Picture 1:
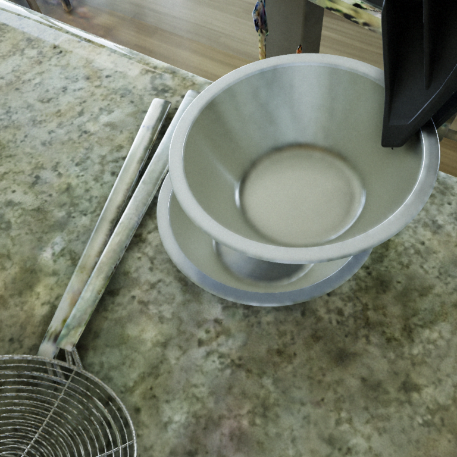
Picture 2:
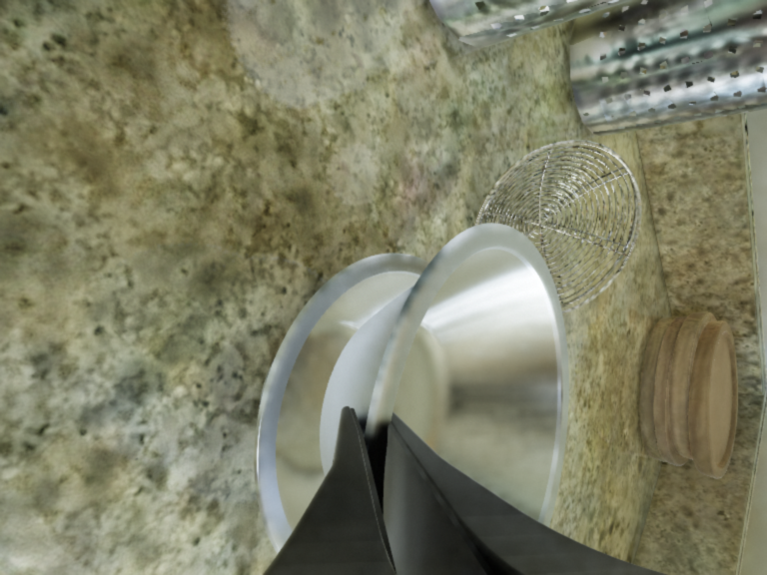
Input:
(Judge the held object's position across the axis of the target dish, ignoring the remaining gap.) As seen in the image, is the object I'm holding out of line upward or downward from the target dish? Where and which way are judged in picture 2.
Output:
upward
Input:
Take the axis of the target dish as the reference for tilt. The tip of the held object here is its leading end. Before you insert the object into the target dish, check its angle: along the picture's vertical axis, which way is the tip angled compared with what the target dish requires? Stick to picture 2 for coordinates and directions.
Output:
Down
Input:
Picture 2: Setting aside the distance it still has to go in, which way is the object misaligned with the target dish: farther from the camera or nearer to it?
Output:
Nearer
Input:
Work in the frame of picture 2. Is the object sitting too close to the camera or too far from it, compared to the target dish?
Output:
Too close
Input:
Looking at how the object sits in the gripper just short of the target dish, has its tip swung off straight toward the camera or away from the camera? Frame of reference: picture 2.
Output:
Its tip has swung 4° toward the camera.
